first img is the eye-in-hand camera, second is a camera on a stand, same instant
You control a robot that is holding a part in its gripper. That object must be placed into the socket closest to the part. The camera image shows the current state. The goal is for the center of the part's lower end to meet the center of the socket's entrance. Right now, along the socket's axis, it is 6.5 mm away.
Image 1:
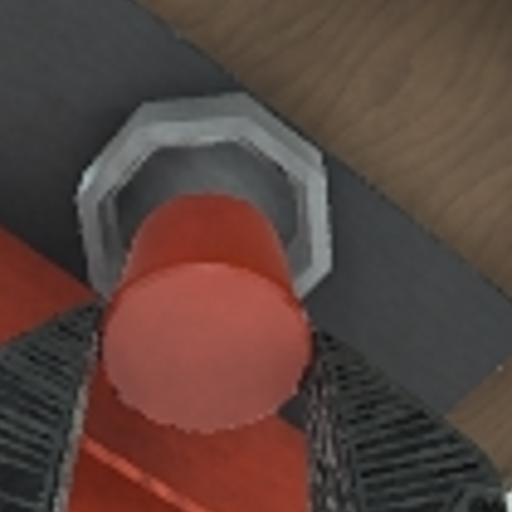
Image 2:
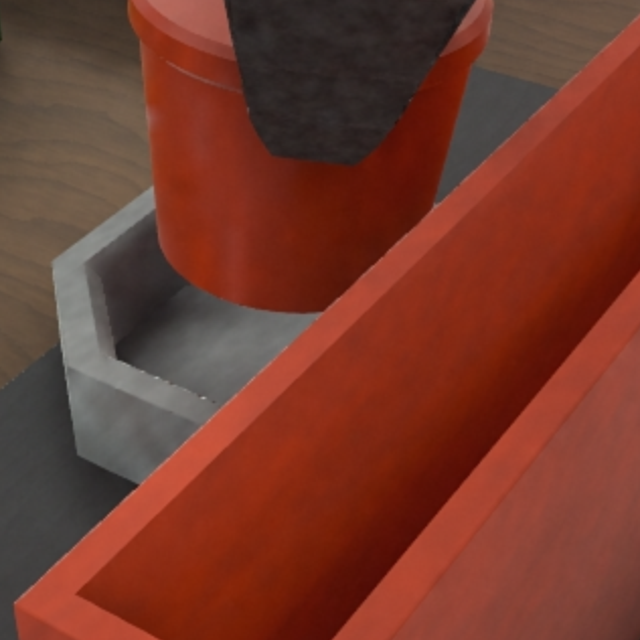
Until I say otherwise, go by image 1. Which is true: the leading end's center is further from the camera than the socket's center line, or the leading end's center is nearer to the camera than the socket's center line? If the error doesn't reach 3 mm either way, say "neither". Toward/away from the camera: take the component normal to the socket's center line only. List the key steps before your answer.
Image 1: leading end at (207, 257), socket at (206, 235)
Image 2: leading end at (288, 237), socket at (275, 282)
Let g be the gap along the axis, d the offset away from image 1's camera, and s the offset to the right in image 1
s ≈ 0.3 mm
In image 1 it looks 4.5 mm out along the axis: 0.46 g + 0.89 d = 4.5
In image 2 it looks 5.5 mm out along the axis: 0.81 g + 0.04 d + 0.58 s = 5.5
Solving: g = 6.5 mm, d = 1.7 mm
So: neither
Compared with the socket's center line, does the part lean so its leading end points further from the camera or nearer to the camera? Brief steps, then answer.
If it were straight, the part would be seen about 29° from end-on
It's seen about 33° from end-on
Its back end leans 33 - 29 = 4° further from the camera, so its leading end points nearer to the camera
So: nearer
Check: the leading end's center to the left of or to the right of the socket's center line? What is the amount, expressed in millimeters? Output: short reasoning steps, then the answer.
Leading end at (207, 257), socket at (206, 235)
Gap along the axis ≈ 6.5 mm
Pushed straight in, it lands at (207, 243)
Its miss has a component of 1.2 px to the right
Scale that way ≈ 4.56 px/mm
Offset = 1.2 / 4.56 = 0.3 mm
So: 0.3 mm right
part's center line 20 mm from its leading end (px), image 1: (205, 312)
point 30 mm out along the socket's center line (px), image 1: (204, 307)
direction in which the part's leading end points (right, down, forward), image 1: [0.04, -0.47, 0.88]
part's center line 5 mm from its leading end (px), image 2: (291, 202)
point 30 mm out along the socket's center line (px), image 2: (272, 67)
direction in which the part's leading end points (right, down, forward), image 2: [-0.03, 0.81, 0.59]
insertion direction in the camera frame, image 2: [0.04, 0.80, 0.59]
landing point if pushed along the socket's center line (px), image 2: (289, 280)
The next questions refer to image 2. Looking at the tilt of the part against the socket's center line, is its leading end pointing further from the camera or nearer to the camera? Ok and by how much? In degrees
0 deg
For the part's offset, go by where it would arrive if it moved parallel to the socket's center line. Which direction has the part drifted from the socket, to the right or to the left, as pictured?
It has drifted to the right.
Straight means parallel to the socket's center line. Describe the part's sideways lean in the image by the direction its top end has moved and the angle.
Right, 4°
